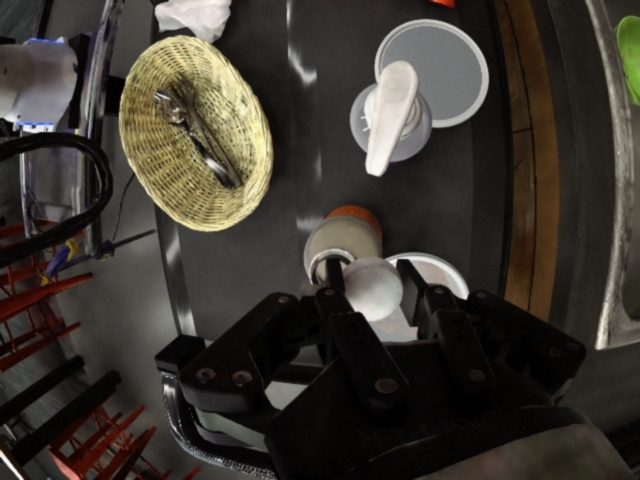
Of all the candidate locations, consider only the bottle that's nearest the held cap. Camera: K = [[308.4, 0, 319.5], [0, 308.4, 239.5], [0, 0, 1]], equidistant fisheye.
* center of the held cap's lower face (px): (369, 286)
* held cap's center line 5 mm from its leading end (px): (370, 291)
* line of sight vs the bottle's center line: 21°
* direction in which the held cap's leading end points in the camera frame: [0.02, -0.40, 0.92]
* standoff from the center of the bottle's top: 30.6 mm
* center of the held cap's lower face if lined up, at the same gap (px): (327, 293)
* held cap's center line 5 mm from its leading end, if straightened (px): (368, 289)
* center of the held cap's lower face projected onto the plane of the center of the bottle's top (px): (371, 268)

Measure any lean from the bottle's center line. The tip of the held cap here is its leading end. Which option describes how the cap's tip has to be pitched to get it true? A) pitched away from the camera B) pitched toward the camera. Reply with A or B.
A

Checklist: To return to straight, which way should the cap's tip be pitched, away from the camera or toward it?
The tip should be pitched 8° away from the camera.

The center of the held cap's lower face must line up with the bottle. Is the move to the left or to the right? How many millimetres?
20.7 mm left

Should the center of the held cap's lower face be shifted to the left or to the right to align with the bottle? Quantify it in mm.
20.7 mm left

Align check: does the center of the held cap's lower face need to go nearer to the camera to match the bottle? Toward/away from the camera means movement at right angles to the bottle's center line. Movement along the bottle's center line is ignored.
no

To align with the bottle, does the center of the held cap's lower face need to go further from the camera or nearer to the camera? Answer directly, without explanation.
further
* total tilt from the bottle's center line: 14°
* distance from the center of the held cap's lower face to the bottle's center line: 23.5 mm
